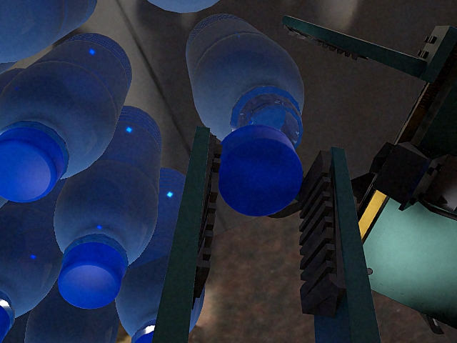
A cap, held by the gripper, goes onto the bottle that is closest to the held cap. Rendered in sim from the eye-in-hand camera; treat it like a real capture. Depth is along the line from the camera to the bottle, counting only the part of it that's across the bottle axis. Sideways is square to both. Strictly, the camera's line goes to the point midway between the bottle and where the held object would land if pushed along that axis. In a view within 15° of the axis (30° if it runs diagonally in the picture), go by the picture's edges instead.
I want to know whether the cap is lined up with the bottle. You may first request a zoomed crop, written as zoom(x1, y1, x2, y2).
zoom(140, 50, 340, 250)
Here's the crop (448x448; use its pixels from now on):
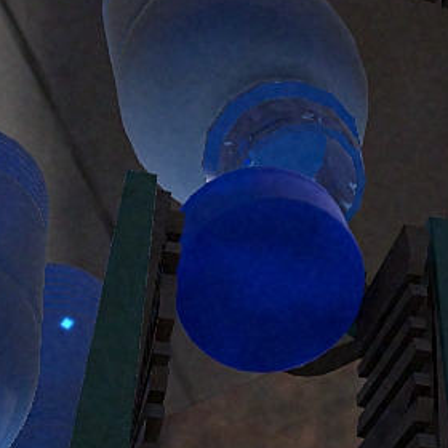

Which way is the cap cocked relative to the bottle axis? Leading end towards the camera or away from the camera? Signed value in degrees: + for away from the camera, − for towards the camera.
-1
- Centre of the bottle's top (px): (300, 187)
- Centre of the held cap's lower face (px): (256, 254)
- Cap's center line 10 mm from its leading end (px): (267, 282)
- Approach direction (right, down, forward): [-0.12, -0.42, 0.90]
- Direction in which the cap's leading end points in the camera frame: [-0.11, -0.44, 0.89]
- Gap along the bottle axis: 25.4 mm
